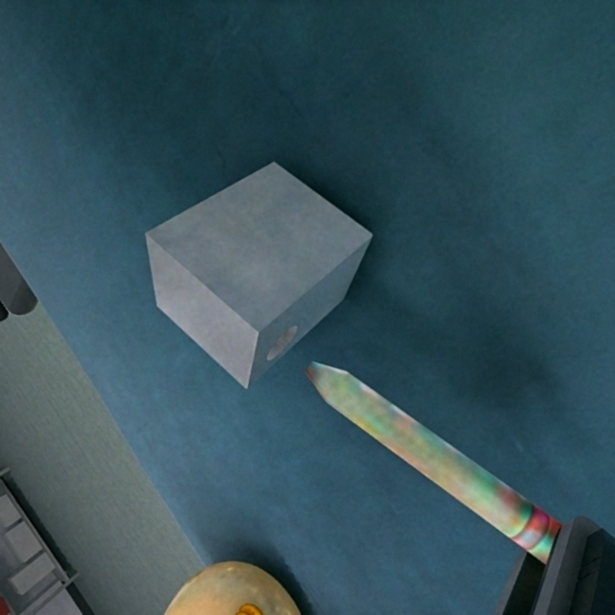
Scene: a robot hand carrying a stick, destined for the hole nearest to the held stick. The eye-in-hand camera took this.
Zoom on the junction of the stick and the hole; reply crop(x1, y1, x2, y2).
crop(250, 310, 440, 500)
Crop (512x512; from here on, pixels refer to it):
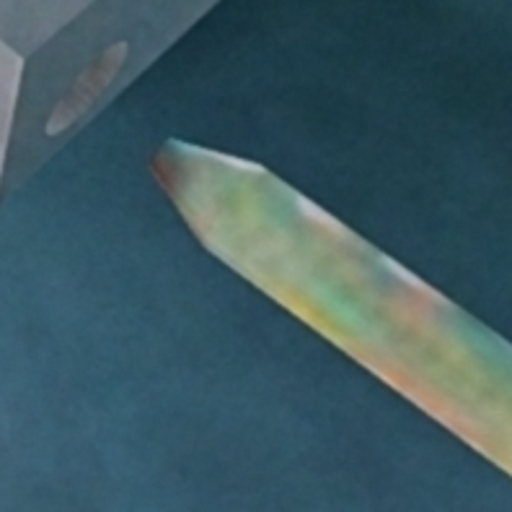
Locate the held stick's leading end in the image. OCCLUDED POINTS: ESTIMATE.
(158, 152)
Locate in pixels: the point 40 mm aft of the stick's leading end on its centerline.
(446, 361)
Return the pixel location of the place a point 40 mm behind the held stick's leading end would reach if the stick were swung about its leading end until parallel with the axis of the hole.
(427, 386)
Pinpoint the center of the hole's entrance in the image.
(87, 88)
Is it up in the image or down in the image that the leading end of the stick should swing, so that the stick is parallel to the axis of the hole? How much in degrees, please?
Up, 5 deg
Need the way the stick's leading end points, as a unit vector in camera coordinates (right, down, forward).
[-0.80, -0.55, 0.25]
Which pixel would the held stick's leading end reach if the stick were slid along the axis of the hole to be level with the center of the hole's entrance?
(80, 83)
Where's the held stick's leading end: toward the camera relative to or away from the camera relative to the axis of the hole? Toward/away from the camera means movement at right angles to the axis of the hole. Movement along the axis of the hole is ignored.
Toward
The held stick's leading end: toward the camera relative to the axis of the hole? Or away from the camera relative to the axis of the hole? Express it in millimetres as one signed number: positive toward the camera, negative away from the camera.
+4
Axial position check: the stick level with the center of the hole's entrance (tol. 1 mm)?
No
